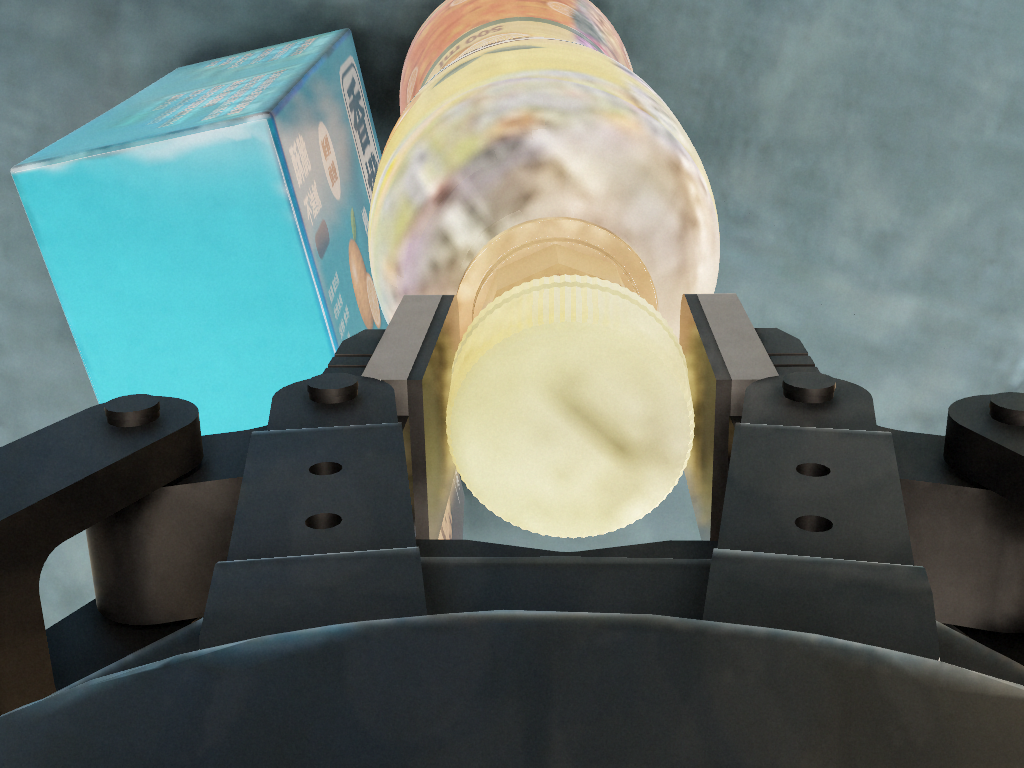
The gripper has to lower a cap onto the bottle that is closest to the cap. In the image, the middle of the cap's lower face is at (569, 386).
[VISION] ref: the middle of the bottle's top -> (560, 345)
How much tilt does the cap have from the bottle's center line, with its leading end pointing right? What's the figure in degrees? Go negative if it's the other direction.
4

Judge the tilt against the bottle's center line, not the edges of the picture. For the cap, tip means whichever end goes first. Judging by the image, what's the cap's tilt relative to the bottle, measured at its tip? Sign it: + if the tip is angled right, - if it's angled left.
4°

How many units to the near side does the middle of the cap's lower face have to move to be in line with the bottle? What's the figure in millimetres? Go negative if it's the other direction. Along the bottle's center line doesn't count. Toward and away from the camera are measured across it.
-3

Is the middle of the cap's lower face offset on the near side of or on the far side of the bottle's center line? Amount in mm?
near side, 3 mm
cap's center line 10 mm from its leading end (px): (568, 419)
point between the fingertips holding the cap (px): (569, 381)
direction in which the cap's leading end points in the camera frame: [0.05, -0.40, 0.91]
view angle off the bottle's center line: 21°
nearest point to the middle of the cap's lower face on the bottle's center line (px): (567, 405)
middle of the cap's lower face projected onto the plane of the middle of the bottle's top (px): (561, 328)
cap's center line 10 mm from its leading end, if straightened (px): (573, 418)
